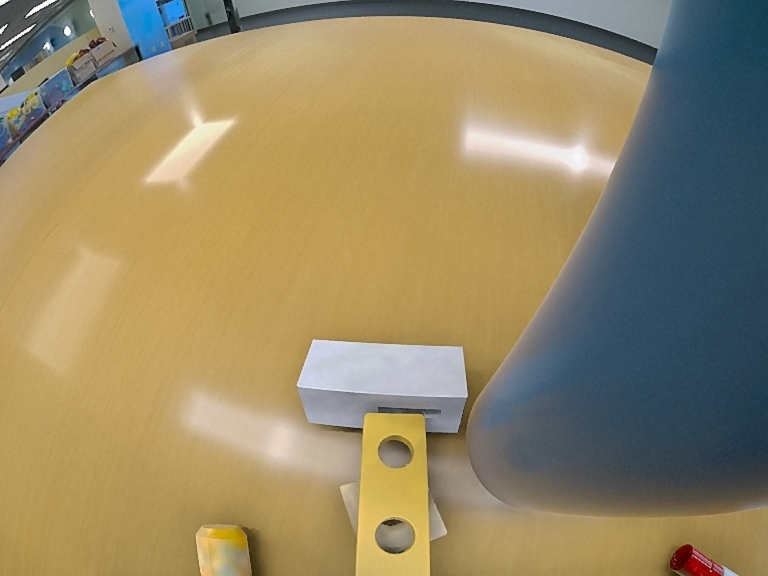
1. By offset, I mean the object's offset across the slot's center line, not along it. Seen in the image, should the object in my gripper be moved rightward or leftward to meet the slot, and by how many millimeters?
Rightward, 5 mm

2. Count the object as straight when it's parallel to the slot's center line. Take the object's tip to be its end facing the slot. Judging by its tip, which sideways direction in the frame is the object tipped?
Left

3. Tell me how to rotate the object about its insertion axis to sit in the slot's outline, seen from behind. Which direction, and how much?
Counterclockwise, 7 degrees

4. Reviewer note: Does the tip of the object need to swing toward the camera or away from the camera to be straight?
The tip needs to swing 9° away from the camera.
